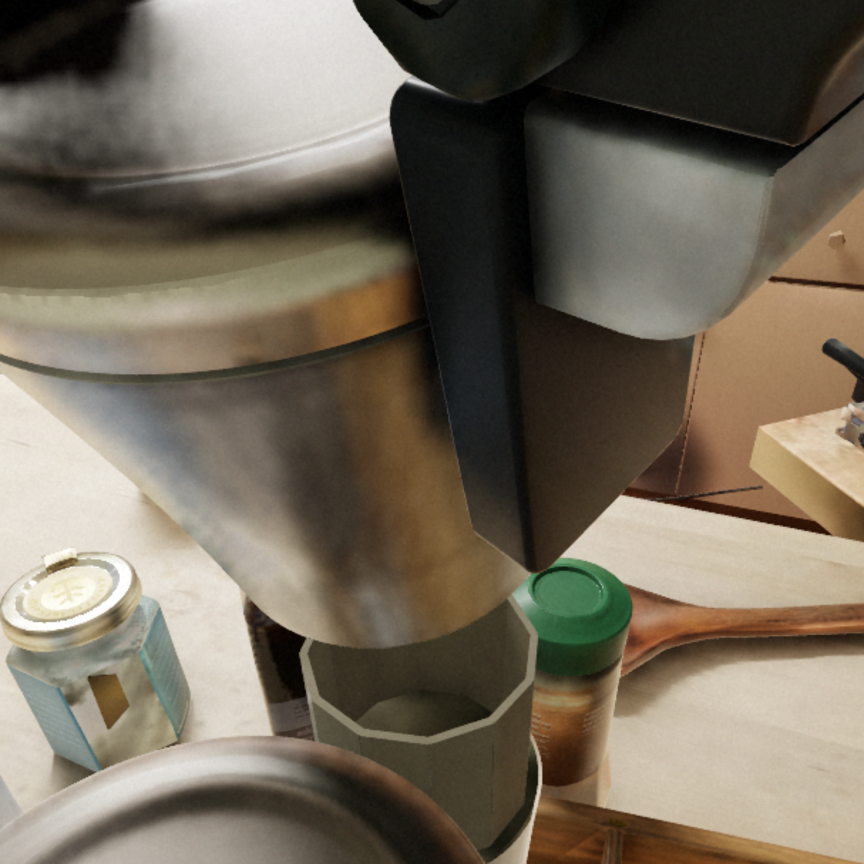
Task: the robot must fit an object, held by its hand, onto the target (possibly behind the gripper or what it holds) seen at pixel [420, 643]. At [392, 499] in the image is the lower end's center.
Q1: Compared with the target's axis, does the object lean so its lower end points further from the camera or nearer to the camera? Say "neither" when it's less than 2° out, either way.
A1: Further
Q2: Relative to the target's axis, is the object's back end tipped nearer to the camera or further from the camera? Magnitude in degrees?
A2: Nearer, 16°
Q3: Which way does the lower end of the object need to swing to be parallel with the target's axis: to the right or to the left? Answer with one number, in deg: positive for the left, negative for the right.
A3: 8
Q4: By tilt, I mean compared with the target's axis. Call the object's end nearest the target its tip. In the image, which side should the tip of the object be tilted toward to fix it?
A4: Left
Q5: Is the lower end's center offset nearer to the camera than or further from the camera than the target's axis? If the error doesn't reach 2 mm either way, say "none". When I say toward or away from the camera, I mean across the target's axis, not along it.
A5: Nearer
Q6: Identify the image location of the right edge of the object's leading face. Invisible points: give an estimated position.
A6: [558, 474]
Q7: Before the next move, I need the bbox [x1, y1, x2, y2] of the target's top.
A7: [301, 568, 537, 743]
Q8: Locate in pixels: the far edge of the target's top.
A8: [414, 567]
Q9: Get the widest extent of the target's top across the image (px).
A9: 236 px
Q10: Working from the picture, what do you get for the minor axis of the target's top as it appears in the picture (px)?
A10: 174 px
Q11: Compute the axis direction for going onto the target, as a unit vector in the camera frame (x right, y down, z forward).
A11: [0.00, 0.83, 0.56]
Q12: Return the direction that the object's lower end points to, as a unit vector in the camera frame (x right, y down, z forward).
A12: [0.12, 0.63, 0.77]
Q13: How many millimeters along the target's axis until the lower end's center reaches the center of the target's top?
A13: 36 mm
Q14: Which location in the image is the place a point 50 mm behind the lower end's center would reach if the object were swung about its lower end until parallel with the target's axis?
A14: [366, 116]
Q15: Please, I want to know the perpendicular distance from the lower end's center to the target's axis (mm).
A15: 7 mm
